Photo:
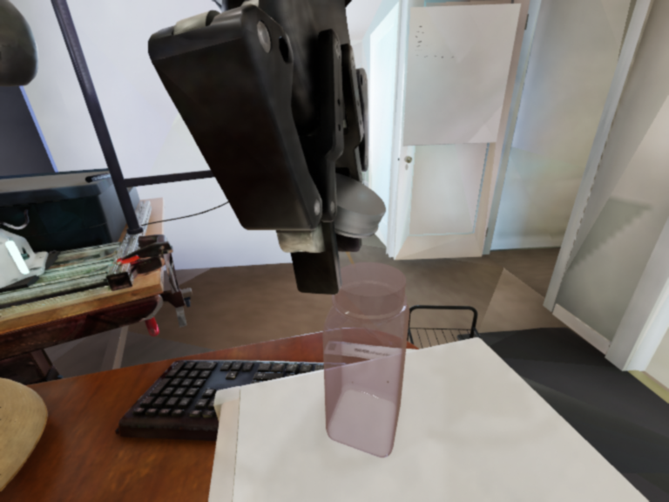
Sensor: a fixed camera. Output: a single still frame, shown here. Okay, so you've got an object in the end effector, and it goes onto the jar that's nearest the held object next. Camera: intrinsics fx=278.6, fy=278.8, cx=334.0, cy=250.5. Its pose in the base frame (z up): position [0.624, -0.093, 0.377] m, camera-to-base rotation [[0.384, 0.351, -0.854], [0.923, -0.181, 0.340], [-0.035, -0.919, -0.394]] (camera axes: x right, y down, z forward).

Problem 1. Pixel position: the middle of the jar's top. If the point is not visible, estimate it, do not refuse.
(369, 277)
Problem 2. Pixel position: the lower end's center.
(338, 211)
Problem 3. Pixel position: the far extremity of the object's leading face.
(342, 195)
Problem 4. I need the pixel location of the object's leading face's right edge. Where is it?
(377, 226)
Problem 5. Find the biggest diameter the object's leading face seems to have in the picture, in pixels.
86
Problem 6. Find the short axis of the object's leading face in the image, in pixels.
37
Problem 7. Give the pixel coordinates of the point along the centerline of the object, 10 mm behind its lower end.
(345, 194)
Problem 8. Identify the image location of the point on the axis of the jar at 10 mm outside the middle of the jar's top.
(369, 259)
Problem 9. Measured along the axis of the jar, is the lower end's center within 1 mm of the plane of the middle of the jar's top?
No
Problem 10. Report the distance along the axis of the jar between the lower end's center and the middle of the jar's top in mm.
32.8 mm
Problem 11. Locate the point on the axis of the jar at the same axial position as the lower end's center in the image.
(370, 216)
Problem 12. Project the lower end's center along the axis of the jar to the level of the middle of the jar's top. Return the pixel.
(340, 268)
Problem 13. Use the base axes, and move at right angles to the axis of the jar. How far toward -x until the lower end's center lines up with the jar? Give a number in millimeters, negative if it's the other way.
-15.9
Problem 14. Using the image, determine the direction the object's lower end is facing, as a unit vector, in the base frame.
[-0.34, -0.28, -0.90]
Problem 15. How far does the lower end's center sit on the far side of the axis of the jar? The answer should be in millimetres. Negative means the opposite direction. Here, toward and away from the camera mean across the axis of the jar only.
10.0
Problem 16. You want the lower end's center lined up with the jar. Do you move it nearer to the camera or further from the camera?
Nearer
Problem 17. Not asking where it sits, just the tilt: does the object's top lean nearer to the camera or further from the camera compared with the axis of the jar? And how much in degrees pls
11 degrees nearer
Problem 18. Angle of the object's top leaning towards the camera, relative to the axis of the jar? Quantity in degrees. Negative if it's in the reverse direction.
11
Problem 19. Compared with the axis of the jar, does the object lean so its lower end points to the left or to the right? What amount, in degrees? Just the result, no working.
23 degrees left
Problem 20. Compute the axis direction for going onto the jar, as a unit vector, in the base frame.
[0.00, 0.00, -1.00]
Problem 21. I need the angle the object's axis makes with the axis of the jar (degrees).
26
